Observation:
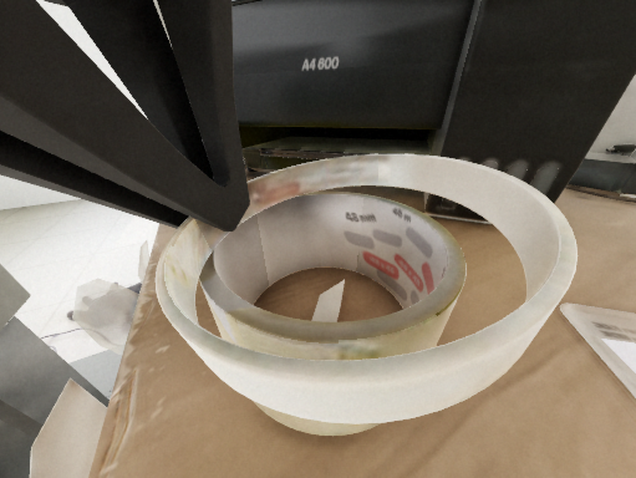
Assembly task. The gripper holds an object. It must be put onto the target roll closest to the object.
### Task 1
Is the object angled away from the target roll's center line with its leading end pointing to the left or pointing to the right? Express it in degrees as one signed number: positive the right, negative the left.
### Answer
8
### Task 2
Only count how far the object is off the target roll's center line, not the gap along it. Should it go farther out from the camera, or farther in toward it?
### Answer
Farther out from the camera, 16.5 mm.
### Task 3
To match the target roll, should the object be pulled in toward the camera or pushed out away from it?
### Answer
Pushed out
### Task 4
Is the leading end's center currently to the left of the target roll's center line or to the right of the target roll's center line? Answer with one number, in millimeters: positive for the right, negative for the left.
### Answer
4.3
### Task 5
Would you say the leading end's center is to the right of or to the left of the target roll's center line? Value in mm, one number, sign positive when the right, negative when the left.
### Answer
4.3
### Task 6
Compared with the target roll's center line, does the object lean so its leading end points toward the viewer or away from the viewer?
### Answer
away
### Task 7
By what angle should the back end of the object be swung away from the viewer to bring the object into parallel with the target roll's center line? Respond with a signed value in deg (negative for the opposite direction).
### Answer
3
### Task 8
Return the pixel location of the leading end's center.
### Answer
x=341, y=238
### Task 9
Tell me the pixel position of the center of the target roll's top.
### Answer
x=328, y=231
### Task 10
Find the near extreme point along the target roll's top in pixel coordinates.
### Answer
x=319, y=343
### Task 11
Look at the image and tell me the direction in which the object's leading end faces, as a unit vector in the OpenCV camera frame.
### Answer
[0.15, 0.82, 0.55]
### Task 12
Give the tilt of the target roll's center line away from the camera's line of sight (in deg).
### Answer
61°
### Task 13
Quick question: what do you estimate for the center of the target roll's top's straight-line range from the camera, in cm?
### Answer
8.1 cm
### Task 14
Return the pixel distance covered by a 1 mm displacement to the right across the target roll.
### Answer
2.7
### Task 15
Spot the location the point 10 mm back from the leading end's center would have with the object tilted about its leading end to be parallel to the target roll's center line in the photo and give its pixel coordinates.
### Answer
x=342, y=206
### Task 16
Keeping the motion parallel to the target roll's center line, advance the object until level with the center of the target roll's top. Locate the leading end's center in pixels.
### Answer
x=340, y=257
